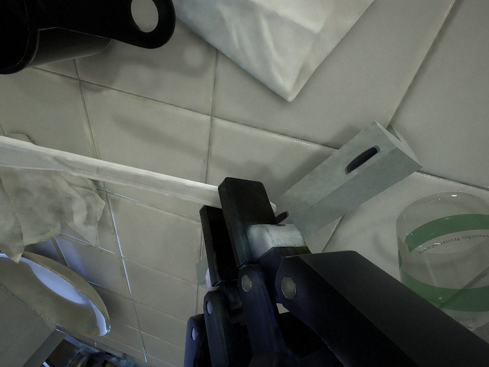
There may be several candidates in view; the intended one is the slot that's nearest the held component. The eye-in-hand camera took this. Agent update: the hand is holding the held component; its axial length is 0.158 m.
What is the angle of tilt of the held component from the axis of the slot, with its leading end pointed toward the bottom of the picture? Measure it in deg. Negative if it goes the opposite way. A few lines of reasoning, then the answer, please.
Leading end at [275, 210]
50 mm back along its center line: [182, 189]
If it were straight, that would be at [187, 191]
The difference has a component of 1.0 px toward the top of the picture
At about 2.43 px/mm, that's 1.0 / 2.43 = 0.4 mm
Its rear end leans asin(0.4 / 50) = 0° that way
So: 0
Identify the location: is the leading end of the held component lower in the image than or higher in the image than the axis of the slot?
higher
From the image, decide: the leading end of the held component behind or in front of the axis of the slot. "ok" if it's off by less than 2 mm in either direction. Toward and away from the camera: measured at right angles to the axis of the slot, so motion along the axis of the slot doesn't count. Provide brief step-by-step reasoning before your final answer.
Leading end at [275, 210], slot at [277, 219]
Gap along the axis ≈ 8.8 mm
Pushed straight in, it lands at [286, 212]
Its miss has a component of 7.3 px toward the viewer
Scale that way ≈ 1.34 px/mm
Offset = 7.3 / 1.34 = 5.4 mm
So: in front
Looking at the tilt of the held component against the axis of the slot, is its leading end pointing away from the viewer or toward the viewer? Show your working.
If it were straight, the held component would be seen about 45° from end-on
It's seen about 53° from end-on
Its rear end leans 53 - 45 = 8° away from the viewer, so its leading end points toward the viewer
So: toward
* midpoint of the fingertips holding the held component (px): [230, 195]
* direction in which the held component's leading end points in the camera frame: [0.85, 0.23, 0.48]
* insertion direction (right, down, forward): [0.78, 0.22, 0.59]
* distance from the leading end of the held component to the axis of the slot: 7.4 mm
